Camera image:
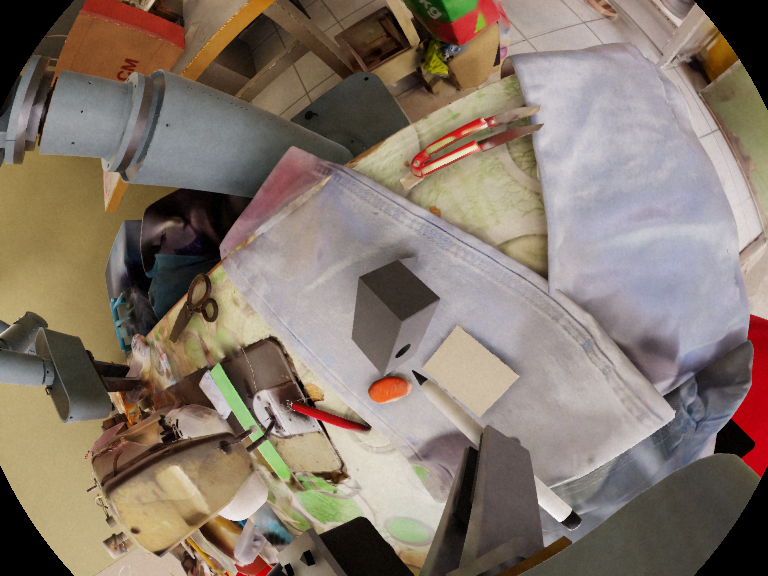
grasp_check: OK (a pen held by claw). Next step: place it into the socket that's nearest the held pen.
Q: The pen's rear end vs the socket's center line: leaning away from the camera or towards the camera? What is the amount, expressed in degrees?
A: 8 deg towards
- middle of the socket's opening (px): (403, 351)
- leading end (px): (411, 369)
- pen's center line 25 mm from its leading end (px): (440, 398)
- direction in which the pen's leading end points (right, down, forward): [-0.61, -0.54, 0.58]

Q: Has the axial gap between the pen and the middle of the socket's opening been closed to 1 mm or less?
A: no
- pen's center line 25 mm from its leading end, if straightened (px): (439, 400)
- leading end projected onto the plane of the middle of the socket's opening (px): (398, 355)
